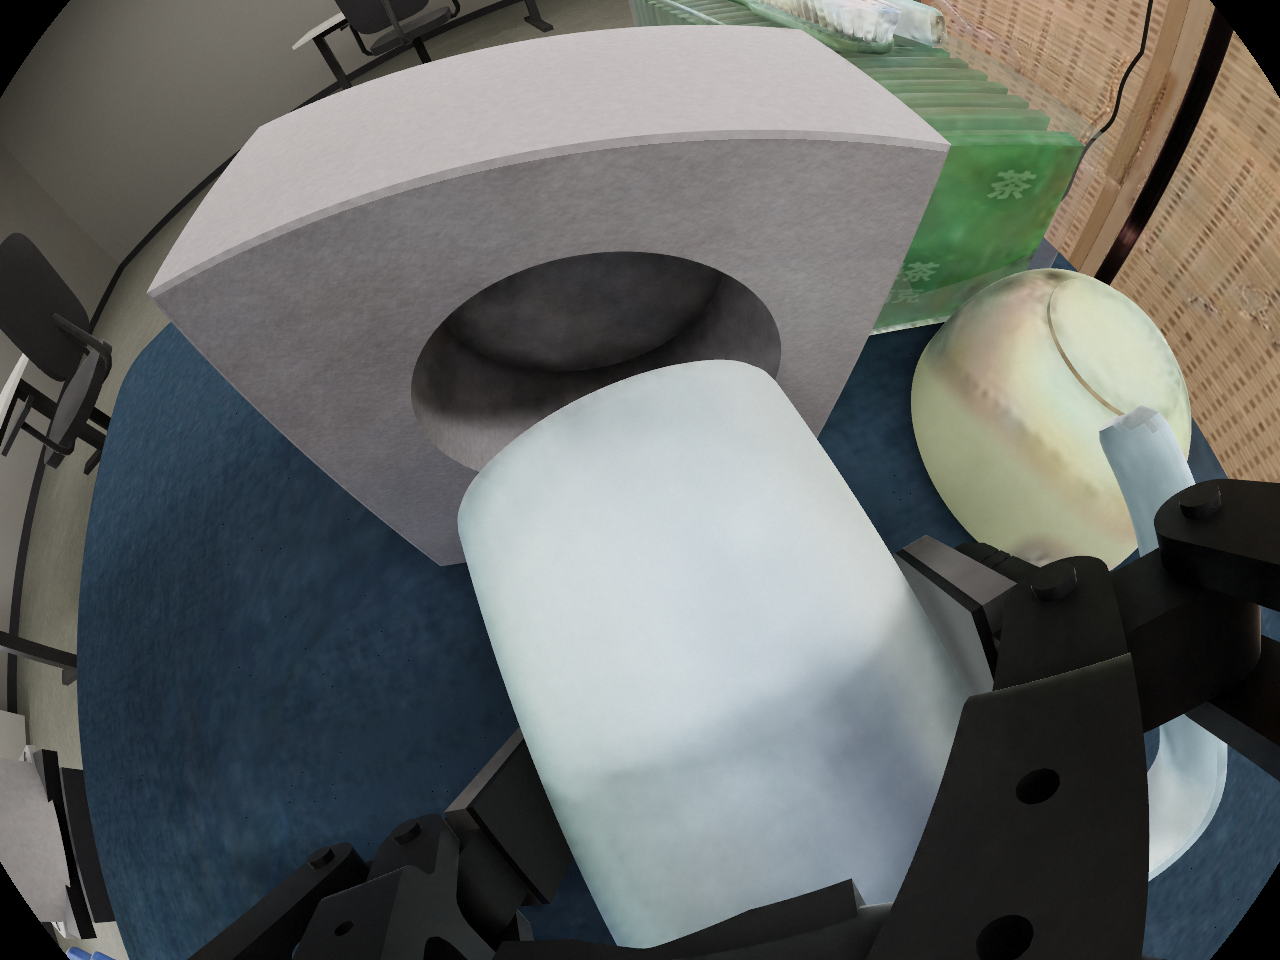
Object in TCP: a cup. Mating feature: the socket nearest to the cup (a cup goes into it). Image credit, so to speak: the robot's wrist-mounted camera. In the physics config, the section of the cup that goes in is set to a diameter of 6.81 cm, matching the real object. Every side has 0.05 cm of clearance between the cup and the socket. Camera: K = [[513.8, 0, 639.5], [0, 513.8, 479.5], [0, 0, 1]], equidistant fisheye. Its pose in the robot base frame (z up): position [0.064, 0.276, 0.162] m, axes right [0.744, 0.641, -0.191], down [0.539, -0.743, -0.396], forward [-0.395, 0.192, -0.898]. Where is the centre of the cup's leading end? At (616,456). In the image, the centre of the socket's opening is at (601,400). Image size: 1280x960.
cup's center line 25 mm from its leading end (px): (675,579)
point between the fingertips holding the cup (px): (739,682)
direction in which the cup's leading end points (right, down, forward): [-0.42, -0.87, 0.27]
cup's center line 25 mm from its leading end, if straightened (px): (641,587)
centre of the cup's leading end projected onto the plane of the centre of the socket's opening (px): (609,413)
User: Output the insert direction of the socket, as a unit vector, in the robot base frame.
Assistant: [-0.78, 0.63, 0.00]
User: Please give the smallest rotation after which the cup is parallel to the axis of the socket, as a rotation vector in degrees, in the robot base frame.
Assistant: [-7, -8, -13]
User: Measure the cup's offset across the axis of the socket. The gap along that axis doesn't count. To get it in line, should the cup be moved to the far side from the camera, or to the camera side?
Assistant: To the camera side, 5 mm.
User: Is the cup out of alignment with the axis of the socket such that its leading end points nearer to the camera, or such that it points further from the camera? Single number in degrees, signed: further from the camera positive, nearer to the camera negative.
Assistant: -9
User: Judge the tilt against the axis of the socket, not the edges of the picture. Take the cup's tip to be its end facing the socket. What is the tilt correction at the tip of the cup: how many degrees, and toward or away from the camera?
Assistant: 9° away from the camera
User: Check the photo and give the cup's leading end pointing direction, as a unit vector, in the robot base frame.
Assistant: [-0.89, 0.43, 0.18]
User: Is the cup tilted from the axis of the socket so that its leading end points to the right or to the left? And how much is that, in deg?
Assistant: 14° left
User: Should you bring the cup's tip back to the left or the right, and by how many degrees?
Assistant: The right, 14°
